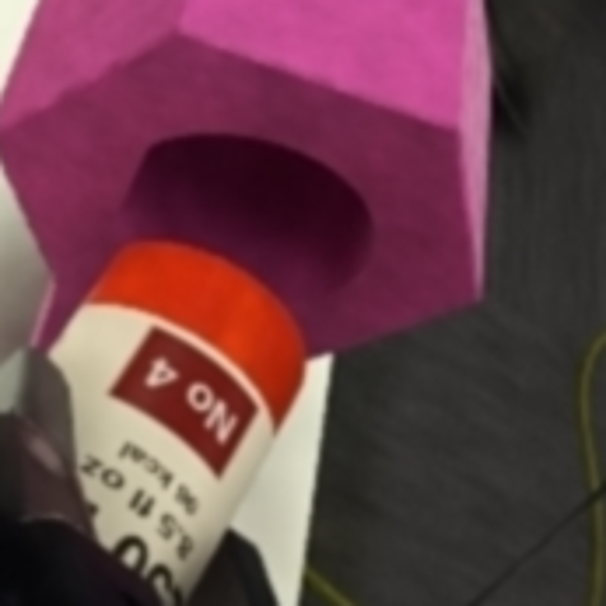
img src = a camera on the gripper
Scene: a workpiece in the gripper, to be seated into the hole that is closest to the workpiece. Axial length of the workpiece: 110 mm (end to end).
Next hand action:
Tilt the workpiece's tail end 15.6° right and 2.3° away from the camera, pivoting on its leading end. Shift the workpiece 1.9 mm right and 9.8 mm towards the camera. Then guide it straight in.
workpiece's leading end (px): (205, 316)
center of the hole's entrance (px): (238, 225)
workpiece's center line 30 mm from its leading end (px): (104, 480)
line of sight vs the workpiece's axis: 55.5°
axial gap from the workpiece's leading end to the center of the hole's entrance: 9.3 mm
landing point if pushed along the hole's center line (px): (216, 263)
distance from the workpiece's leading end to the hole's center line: 10.0 mm
